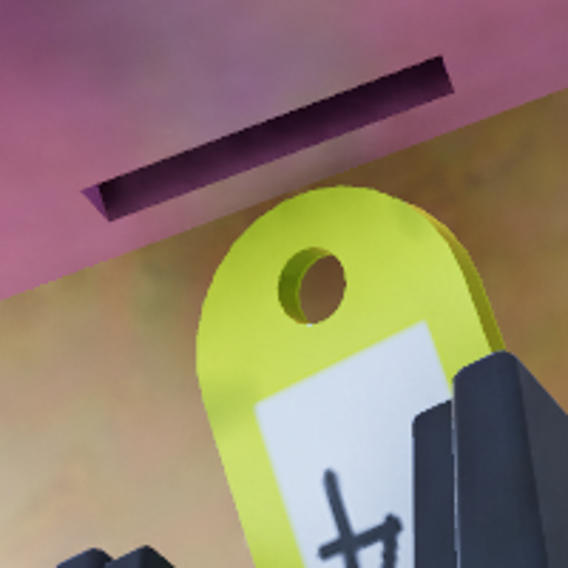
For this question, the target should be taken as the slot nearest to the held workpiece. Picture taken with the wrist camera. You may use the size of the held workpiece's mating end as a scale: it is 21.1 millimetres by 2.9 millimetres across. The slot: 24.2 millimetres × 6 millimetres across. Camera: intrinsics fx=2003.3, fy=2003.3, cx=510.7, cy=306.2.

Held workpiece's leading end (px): [293, 205]
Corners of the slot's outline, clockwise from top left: [79, 190], [441, 54], [454, 92], [109, 222]
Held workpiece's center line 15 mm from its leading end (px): [360, 403]
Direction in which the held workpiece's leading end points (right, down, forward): [-0.33, -0.90, 0.29]
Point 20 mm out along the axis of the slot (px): [368, 423]
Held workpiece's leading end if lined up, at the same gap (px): [271, 141]
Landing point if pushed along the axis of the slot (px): [293, 204]
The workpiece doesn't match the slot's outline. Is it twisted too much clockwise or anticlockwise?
anticlockwise
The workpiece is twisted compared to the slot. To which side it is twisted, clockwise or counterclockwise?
Counterclockwise
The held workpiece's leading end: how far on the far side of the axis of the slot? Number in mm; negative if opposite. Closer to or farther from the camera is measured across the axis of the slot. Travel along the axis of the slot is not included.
11.0
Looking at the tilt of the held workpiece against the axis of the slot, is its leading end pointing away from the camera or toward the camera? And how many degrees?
2° toward
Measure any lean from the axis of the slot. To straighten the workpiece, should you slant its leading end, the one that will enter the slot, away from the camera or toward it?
away
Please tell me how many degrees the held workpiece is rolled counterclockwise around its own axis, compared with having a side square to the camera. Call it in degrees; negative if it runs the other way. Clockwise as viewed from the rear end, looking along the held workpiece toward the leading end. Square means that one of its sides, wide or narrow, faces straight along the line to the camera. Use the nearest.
25
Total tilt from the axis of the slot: 2°
